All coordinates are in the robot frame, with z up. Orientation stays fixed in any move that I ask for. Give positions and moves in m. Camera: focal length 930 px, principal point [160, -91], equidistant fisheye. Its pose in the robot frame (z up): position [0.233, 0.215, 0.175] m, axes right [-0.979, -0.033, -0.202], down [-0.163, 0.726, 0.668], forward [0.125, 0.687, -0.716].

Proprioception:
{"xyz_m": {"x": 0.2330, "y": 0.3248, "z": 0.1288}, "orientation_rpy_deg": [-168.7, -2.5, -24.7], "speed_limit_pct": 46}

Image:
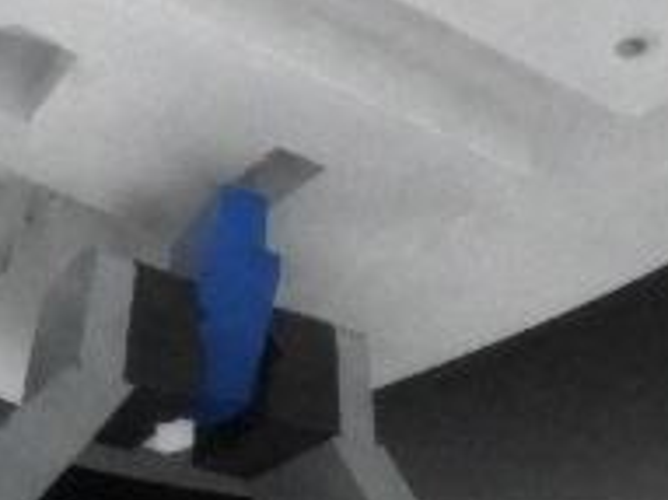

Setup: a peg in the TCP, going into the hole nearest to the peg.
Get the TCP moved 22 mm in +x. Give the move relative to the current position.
{"x": 0.0220, "y": 0.0000, "z": 0.0000}
